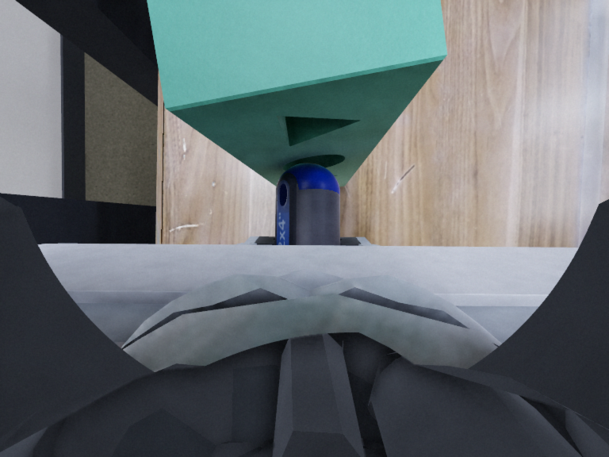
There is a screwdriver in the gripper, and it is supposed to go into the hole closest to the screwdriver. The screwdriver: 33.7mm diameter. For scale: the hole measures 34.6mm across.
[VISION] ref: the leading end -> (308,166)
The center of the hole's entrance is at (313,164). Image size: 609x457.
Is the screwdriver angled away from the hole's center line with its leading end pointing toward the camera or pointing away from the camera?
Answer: away
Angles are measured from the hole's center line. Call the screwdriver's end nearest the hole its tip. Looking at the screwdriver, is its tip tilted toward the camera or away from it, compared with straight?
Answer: away
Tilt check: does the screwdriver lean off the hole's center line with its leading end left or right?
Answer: right
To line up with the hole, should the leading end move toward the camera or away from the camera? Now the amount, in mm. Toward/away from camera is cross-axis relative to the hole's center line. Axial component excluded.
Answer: Hard to tell from this view: probably between 0 mm and 12 mm away. A closer look or another angle would help.
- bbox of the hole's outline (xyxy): [282, 154, 345, 171]
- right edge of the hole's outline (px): (345,158)
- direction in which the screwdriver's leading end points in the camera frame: [0.01, -1.00, 0.09]
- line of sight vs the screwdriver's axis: 71 degrees
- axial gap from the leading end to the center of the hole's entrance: 2 mm
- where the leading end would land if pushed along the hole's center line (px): (307,163)
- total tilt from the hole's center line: 12 degrees
